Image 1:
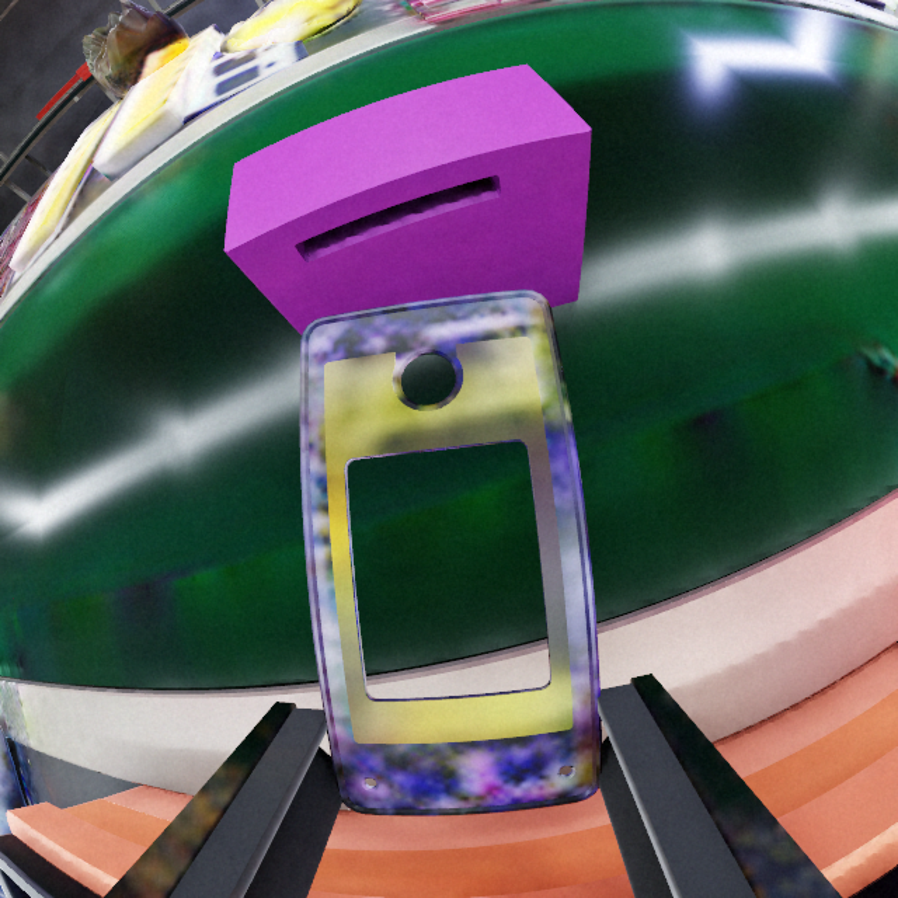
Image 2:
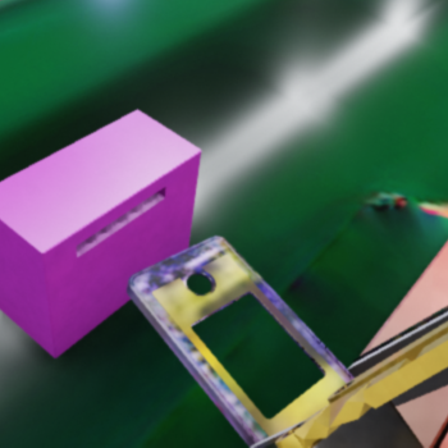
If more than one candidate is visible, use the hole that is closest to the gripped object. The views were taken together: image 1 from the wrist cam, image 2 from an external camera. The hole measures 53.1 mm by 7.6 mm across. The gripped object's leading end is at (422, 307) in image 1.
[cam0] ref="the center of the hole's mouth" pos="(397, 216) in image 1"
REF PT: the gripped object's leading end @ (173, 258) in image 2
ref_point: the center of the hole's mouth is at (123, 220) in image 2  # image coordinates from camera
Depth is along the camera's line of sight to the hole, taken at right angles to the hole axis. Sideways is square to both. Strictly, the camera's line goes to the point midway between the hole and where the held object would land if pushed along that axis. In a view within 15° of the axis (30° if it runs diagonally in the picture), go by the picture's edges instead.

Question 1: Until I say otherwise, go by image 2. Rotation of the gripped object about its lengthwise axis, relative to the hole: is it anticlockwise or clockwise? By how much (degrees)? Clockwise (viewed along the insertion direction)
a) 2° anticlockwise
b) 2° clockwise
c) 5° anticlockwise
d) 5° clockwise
d
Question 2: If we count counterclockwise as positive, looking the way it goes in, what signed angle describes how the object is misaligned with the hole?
-5°
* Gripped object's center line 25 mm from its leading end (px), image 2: (210, 300)
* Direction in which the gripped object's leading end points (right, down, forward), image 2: [-0.64, -0.66, 0.38]
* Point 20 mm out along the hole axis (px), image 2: (156, 244)
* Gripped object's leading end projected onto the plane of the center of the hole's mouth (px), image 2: (122, 221)
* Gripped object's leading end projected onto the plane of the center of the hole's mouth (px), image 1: (396, 217)
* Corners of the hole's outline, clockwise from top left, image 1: (293, 245), (498, 174), (501, 196), (306, 263)
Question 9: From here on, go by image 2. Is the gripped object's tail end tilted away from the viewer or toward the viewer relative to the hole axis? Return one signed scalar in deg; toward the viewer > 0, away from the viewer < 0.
1
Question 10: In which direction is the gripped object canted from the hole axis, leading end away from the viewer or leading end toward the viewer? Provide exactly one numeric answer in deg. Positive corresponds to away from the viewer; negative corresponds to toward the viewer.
1
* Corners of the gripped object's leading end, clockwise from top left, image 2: (126, 276), (218, 233), (214, 242), (124, 286)
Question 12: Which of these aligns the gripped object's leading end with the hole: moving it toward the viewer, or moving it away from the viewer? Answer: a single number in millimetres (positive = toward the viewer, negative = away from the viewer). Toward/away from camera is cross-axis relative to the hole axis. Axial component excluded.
-0.1
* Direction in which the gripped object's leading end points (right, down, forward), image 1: [-0.10, -0.97, 0.20]
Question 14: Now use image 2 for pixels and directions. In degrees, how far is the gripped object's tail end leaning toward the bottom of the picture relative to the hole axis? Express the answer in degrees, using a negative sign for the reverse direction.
11
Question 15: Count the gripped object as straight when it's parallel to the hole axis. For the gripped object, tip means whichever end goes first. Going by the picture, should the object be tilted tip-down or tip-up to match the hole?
tip-down
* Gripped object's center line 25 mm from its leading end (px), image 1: (433, 421)
